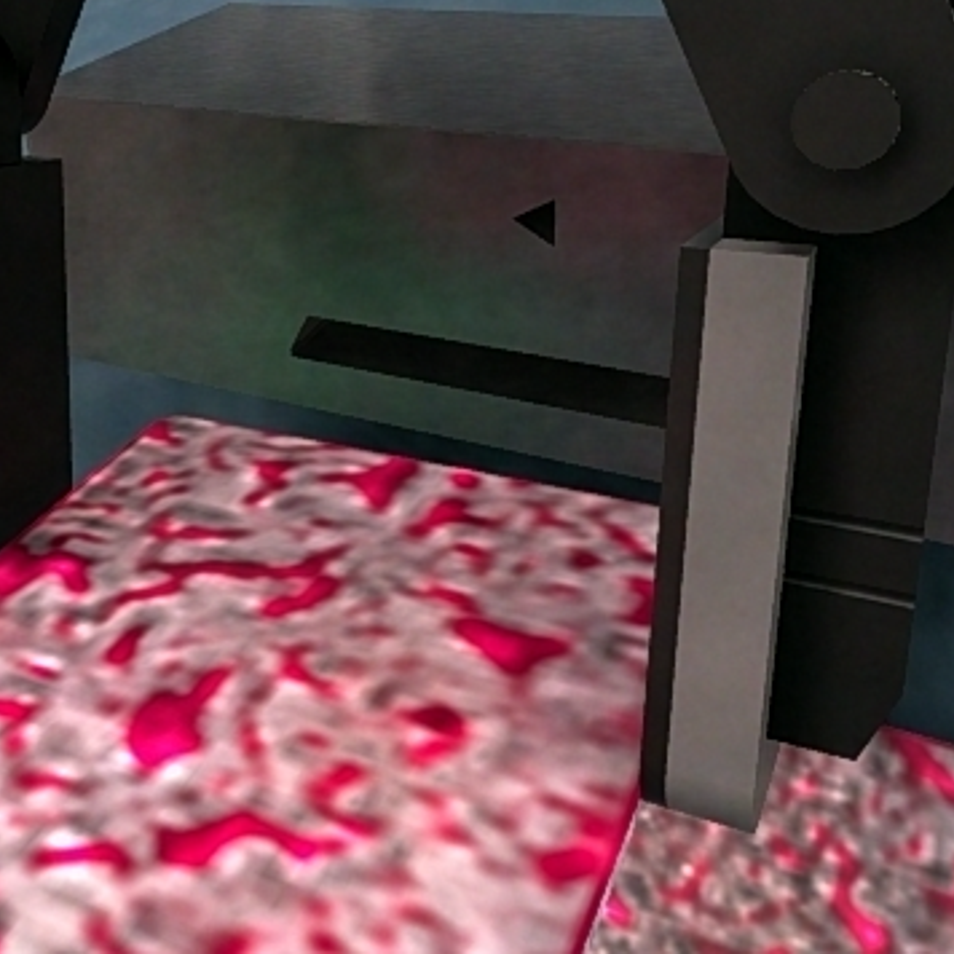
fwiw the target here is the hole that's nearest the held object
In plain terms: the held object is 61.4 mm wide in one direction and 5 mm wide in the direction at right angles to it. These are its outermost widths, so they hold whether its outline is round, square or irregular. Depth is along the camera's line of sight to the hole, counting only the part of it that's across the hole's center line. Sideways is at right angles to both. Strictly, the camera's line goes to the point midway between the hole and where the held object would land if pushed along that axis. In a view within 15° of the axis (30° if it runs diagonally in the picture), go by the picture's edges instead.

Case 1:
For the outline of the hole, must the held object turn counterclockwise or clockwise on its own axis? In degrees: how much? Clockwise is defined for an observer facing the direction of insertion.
2 deg clockwise
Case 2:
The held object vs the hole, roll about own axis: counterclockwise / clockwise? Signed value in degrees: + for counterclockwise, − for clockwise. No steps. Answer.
+2
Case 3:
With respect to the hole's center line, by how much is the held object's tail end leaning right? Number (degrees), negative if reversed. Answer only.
0
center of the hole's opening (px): [536, 379]
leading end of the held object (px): [410, 471]
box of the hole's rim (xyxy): [291, 320, 848, 449]
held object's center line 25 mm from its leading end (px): [293, 618]
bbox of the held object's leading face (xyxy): [166, 414, 726, 550]
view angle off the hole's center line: 33 deg
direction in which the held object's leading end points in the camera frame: [0.52, -0.39, 0.76]
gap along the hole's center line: 25.2 mm
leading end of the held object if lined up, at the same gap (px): [453, 494]
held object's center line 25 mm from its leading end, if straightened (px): [292, 620]
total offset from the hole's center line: 4.7 mm
